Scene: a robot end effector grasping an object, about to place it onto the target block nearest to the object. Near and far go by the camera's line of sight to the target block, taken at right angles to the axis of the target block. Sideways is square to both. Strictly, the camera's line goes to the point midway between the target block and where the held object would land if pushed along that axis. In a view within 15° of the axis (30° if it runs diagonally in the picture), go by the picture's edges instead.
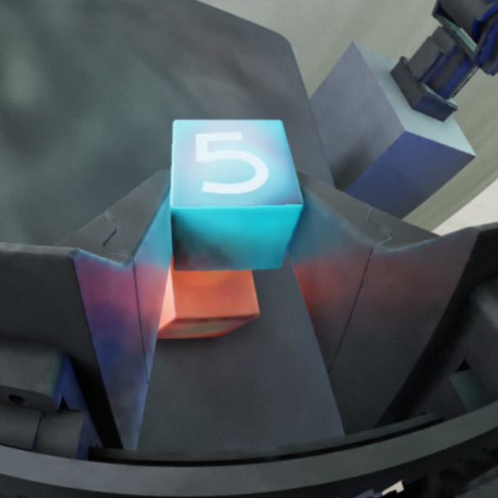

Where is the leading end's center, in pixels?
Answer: (224, 227)
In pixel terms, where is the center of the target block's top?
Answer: (213, 273)
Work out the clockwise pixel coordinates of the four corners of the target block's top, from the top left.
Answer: (165, 230), (245, 235), (261, 315), (174, 319)
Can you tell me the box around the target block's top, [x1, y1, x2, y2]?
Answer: [165, 230, 261, 319]
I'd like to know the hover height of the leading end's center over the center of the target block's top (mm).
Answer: 16.3
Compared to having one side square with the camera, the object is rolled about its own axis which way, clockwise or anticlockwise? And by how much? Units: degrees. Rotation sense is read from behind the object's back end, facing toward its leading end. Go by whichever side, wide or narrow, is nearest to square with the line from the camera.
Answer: 10° anticlockwise
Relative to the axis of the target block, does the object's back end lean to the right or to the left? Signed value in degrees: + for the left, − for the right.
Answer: 19
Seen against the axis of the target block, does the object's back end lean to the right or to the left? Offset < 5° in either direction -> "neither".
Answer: left
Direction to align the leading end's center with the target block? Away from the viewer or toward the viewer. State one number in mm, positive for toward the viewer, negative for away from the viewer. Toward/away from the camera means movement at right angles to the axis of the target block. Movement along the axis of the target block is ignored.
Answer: 3.5
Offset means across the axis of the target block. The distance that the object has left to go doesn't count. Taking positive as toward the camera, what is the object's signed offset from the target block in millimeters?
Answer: -3.5 mm
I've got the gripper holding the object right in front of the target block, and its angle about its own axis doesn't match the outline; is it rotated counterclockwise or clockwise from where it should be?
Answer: It's rotated 8° clockwise from where it should be.
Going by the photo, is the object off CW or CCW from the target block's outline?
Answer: It's off 8° CW.
